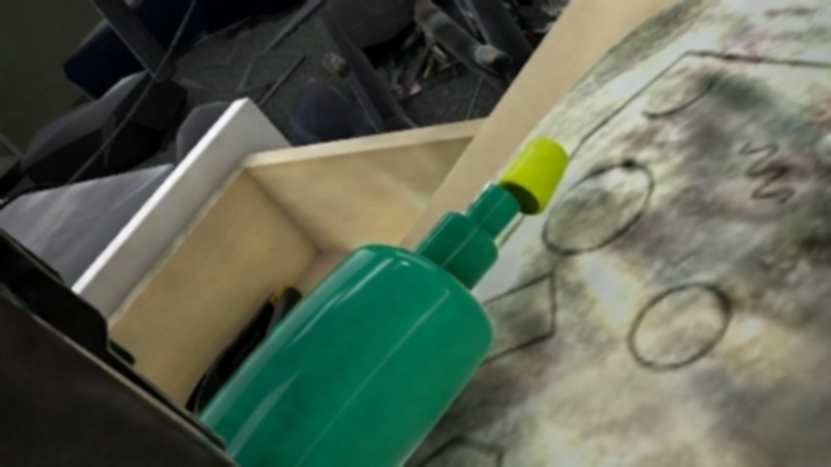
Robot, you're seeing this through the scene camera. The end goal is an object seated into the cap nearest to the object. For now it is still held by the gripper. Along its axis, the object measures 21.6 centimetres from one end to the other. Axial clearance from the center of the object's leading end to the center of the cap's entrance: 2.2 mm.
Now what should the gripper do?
Tilt the object's tail end 7.5° to the right and 9.8° nearer to the camera, pivoting on its leading end. Shift the object 2.8 mm to the right and 0.7 mm further from the camera. Then guide it straight in.
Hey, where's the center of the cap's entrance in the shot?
(519, 199)
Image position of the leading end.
(504, 198)
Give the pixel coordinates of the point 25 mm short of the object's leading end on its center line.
(431, 282)
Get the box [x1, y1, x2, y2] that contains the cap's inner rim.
[499, 183, 539, 214]
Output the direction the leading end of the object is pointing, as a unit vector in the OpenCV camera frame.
[0.64, -0.72, 0.27]
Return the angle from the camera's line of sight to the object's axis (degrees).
69.6°
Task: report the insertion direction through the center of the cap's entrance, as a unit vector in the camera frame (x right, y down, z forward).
[0.51, -0.74, 0.44]
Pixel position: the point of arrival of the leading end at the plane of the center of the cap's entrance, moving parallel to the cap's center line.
(509, 190)
